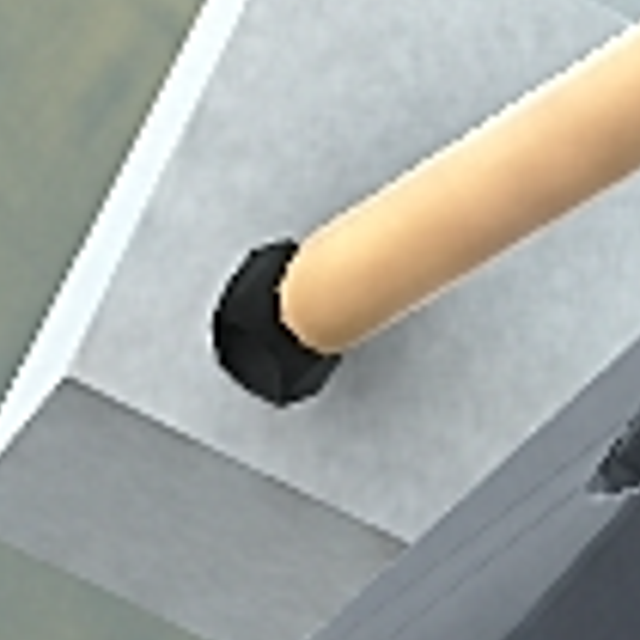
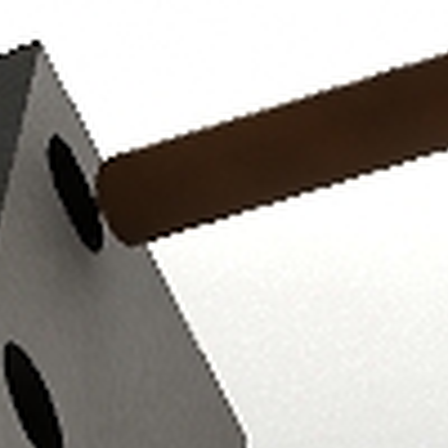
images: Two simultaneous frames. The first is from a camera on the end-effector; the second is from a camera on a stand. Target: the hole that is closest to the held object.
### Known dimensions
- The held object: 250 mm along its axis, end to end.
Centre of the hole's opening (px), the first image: (284, 321)
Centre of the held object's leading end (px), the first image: (323, 296)
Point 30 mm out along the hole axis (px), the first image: (452, 139)
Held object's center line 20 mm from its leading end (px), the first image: (477, 199)
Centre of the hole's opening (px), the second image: (75, 194)
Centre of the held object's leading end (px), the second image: (111, 204)
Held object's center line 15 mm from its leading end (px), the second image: (283, 151)
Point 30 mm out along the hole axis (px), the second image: (428, 55)
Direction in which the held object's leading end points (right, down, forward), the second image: [-0.92, 0.25, 0.32]
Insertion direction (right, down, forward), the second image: [-0.92, 0.34, 0.18]
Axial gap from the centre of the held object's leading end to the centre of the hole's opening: 2.5 mm
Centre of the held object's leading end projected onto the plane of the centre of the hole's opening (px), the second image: (81, 216)
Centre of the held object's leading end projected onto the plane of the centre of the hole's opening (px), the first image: (310, 310)

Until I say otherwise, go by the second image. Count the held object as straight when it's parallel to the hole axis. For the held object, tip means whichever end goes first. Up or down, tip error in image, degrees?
Up 4°

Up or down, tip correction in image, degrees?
Down 4°

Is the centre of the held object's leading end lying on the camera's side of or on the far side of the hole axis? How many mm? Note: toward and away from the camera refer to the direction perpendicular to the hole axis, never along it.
0.8 mm to the camera's side

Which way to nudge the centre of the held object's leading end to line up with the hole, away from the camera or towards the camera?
Away

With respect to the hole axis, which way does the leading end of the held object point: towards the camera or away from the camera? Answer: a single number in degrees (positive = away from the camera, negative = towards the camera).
9

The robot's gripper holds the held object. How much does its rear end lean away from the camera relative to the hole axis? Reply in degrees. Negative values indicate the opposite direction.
-9

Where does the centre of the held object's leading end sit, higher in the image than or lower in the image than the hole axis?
Lower

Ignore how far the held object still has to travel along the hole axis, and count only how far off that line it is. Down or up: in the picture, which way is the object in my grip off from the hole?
down
